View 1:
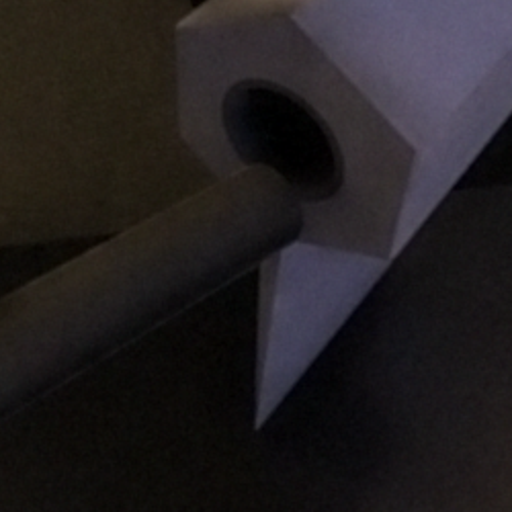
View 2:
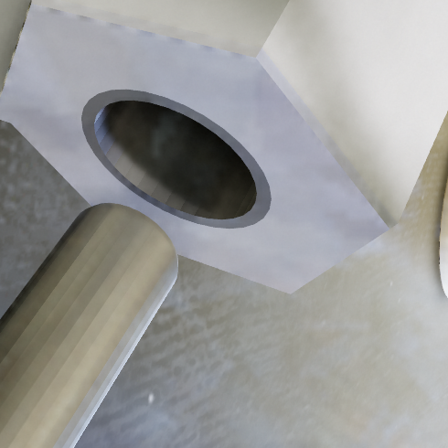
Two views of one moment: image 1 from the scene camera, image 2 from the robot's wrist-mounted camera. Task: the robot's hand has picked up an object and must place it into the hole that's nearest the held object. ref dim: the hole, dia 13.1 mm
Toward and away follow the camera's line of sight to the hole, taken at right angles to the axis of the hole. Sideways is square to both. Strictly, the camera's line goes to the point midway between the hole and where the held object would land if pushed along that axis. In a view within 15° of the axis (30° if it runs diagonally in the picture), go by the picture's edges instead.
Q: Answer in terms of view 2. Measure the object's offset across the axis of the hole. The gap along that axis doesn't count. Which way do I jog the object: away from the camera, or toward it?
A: toward

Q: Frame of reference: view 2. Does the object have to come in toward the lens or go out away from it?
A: in

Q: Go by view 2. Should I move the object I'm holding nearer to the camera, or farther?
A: I should move it nearer.

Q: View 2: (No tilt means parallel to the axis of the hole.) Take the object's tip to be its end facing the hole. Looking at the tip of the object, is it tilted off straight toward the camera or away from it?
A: Away

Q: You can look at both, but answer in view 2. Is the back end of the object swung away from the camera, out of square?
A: No
